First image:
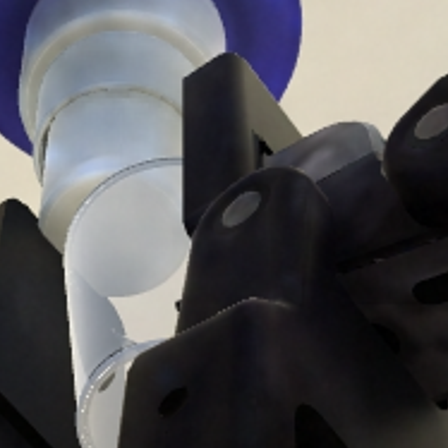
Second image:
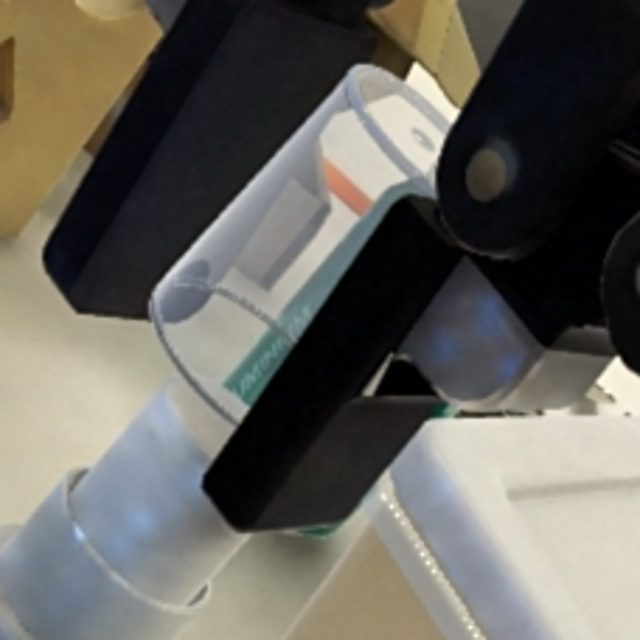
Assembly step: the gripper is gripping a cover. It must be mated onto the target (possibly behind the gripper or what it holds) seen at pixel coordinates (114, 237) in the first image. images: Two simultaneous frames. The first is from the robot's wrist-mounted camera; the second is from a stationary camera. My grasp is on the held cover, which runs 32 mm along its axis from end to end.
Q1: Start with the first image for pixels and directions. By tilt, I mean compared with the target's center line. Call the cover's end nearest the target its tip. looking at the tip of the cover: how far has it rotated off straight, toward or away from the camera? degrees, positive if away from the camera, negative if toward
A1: +4°
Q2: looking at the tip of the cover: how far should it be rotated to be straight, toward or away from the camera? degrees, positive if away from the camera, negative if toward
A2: -4°
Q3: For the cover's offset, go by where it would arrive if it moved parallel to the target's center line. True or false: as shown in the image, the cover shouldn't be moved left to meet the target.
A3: False
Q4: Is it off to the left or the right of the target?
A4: right
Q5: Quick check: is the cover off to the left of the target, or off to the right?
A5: It's off to the right.
